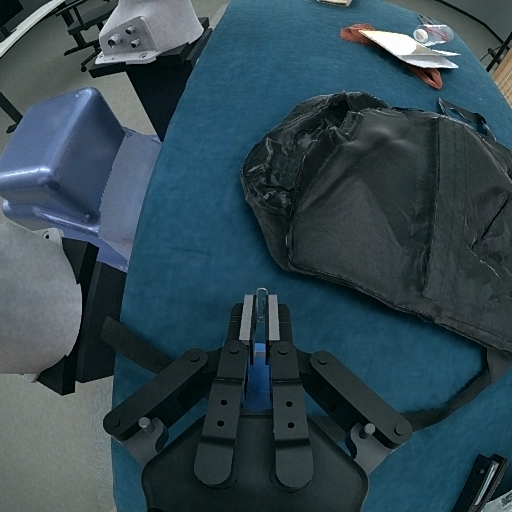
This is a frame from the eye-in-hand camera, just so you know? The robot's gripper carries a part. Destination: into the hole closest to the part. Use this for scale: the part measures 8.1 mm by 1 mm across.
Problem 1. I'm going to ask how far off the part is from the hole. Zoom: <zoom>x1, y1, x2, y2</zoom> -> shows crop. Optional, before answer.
<zoom>210, 260, 320, 370</zoom>
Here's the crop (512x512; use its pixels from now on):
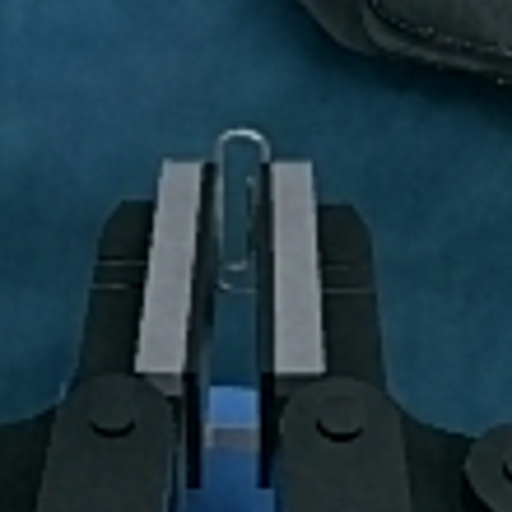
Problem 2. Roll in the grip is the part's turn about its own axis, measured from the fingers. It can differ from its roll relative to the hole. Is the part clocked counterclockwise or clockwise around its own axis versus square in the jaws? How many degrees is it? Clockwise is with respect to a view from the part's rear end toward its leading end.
Unclear from this view: probably between 14° clockwise and 20° counterclockwise. A closer look or another angle would help.
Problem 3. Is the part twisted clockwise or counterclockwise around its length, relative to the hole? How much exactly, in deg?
Unclear from this view: somewhere between 23° clockwise and 11° counterclockwise. I'd look again from closer, or from another side.
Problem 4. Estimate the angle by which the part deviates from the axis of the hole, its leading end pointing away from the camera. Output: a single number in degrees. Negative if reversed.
+14
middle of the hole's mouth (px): [246, 438]
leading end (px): [237, 294]
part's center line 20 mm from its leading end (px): [238, 189]
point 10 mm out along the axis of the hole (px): [248, 387]
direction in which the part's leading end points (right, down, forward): [0.01, 0.85, 0.52]
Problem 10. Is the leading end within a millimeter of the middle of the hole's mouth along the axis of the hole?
no
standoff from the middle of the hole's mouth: 28.1 mm
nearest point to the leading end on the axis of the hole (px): [253, 287]
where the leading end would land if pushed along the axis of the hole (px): [231, 445]
